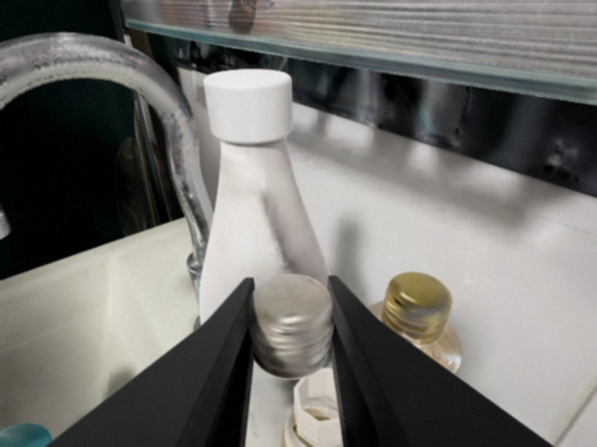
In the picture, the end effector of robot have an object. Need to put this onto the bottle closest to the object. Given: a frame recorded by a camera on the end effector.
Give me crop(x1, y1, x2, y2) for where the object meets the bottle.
crop(210, 237, 420, 447)
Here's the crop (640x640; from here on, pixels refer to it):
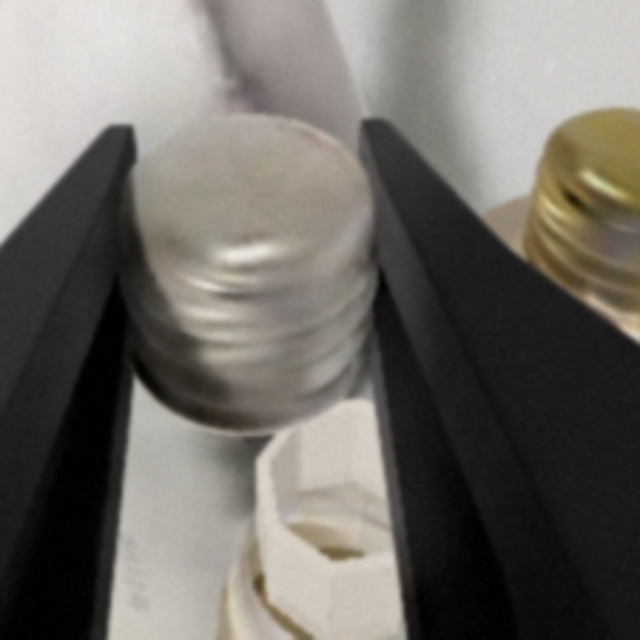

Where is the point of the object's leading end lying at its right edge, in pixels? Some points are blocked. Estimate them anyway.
[372, 328]

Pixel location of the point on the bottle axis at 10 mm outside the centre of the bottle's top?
[350, 427]

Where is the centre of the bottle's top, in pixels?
[346, 480]

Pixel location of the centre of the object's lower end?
[248, 323]

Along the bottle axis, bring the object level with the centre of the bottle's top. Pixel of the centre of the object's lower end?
[250, 427]

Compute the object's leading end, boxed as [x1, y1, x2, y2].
[124, 231, 371, 435]

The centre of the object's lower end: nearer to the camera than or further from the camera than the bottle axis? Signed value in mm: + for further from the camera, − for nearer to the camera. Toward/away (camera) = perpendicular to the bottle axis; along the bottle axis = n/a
6

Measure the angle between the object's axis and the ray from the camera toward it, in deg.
38.7

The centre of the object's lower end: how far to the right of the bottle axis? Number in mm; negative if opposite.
-11

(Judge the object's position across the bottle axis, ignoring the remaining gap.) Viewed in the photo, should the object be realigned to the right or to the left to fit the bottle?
Right

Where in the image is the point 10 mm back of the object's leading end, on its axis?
[249, 257]

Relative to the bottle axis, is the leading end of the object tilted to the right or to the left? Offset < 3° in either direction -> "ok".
ok

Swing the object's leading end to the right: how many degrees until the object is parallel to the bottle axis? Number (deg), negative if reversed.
1.2

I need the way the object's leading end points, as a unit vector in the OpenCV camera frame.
[-0.02, 0.85, 0.53]

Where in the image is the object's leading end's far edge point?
[255, 231]

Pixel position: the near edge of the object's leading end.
[240, 435]
